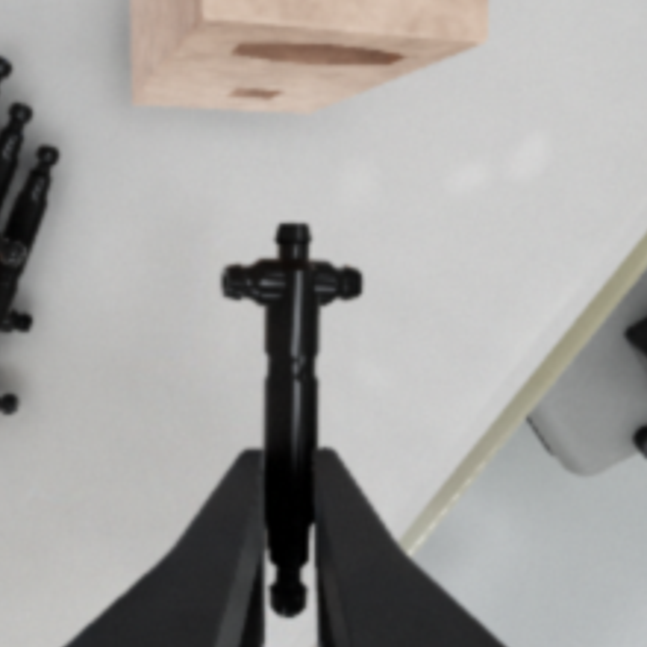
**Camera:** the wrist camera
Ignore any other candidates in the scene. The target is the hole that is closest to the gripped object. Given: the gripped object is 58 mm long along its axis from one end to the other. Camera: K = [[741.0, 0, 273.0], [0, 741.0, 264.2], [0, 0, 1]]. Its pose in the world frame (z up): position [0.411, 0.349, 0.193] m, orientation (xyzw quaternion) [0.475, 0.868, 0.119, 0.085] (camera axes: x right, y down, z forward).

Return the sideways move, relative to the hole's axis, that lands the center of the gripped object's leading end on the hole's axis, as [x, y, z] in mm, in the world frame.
[-1.9, 3.2, -0.6]
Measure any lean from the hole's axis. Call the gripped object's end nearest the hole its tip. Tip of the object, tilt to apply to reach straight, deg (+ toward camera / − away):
4°
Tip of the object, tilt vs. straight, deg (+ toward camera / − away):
-4°
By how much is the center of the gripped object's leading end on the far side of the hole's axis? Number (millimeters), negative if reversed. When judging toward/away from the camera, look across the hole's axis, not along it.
-0.6
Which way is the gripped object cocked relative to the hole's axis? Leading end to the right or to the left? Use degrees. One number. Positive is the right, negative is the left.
1
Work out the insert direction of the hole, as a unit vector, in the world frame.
[-0.82, -0.52, -0.23]
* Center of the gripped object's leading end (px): [293, 224]
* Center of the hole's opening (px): [319, 55]
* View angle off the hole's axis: 77°
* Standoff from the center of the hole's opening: 25.2 mm
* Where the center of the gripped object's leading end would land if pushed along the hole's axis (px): [294, 54]
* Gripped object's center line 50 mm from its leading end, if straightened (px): [292, 548]
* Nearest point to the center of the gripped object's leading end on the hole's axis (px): [318, 224]
